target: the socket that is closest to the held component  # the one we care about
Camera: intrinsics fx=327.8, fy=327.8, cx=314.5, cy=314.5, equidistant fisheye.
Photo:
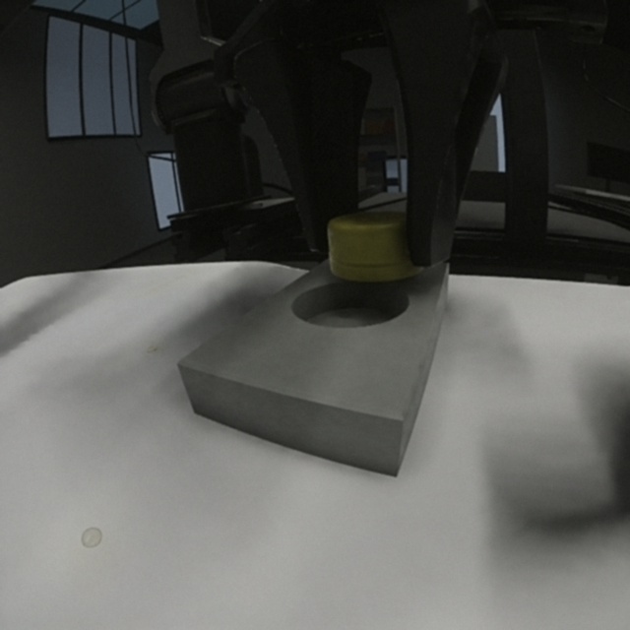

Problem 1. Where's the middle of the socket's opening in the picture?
[350, 300]
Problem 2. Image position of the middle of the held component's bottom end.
[377, 265]
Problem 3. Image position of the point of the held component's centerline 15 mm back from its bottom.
[374, 221]
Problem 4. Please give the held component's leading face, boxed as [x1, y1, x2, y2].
[331, 253, 424, 282]
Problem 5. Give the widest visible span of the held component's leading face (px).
93 px
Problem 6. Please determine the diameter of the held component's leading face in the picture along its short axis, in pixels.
29 px
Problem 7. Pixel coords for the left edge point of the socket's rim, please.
[292, 302]
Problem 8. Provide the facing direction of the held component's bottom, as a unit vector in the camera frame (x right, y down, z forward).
[0.12, 0.90, 0.42]
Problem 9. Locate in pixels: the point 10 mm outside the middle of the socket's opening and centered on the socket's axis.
[348, 267]
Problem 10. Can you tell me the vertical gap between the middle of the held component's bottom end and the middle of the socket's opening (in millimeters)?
5.2 mm
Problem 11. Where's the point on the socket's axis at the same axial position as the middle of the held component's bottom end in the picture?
[349, 284]
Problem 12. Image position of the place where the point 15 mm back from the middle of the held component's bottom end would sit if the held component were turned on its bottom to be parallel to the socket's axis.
[375, 221]
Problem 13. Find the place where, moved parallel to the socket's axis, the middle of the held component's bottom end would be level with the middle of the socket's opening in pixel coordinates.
[377, 280]
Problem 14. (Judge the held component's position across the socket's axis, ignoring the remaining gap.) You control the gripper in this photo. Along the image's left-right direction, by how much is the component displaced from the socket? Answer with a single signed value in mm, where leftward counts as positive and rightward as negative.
-8.9 mm
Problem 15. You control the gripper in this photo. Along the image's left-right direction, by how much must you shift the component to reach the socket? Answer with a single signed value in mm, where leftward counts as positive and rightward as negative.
+8.9 mm
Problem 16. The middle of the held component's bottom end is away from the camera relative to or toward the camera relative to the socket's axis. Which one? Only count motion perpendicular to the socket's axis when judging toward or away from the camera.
Away
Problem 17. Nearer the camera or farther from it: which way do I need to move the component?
Nearer the camera.
